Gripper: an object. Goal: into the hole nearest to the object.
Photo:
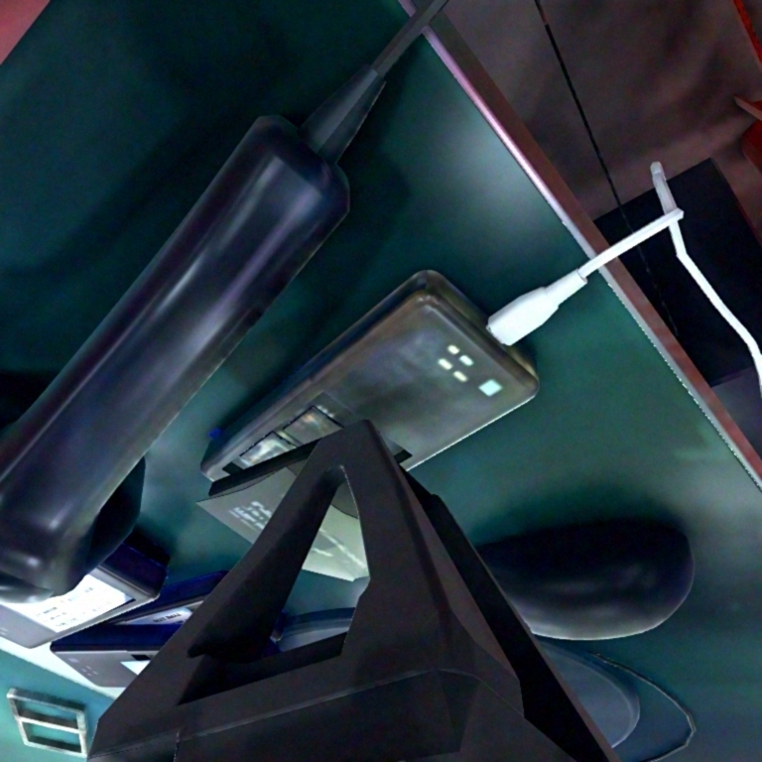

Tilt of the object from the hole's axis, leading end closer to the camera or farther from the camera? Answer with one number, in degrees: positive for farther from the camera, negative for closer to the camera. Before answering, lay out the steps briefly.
If it were straight, the object would be seen about 54° from end-on
It's seen about 56° from end-on
Its rear end leans 56 - 54 = 2° farther from the camera, so its leading end points closer to the camera
=> -2
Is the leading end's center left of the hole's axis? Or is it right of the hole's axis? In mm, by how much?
Right, 3.9 mm
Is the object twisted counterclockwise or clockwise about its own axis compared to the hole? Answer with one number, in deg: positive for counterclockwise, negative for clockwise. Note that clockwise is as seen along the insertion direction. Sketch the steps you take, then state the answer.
Across its leading end, its midline runs from [278, 453] to [358, 518]
Matched to the hole, that would run from [270, 457] to [366, 515]
So it's rolled about 11° clockwise
=> -11
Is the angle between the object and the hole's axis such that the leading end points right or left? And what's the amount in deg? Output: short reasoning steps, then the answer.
Leading end at [320, 487]
10 mm back along its center line: [312, 518]
If it were straight, that would be at [313, 518]
The difference has a component of 0.1 px left
At about 3.78 px/mm, that's 0.1 / 3.78 = 0.0 mm
Its rear end leans asin(0.0 / 10) = 0° that way
=> 0°
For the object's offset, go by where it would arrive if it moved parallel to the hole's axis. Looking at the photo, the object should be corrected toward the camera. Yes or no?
No
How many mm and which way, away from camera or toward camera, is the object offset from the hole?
19.7 mm toward the camera.
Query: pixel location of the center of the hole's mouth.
[313, 462]
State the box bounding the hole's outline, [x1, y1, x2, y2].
[220, 390, 414, 519]
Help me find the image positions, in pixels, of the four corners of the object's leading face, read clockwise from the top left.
[212, 480], [356, 420], [434, 495], [292, 539]
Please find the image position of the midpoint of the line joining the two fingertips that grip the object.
[383, 469]
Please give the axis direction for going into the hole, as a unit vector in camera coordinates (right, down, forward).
[0.12, -0.68, 0.72]
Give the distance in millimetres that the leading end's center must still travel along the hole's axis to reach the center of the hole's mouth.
23.0 mm
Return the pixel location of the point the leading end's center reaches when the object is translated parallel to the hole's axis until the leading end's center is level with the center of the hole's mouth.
[334, 426]
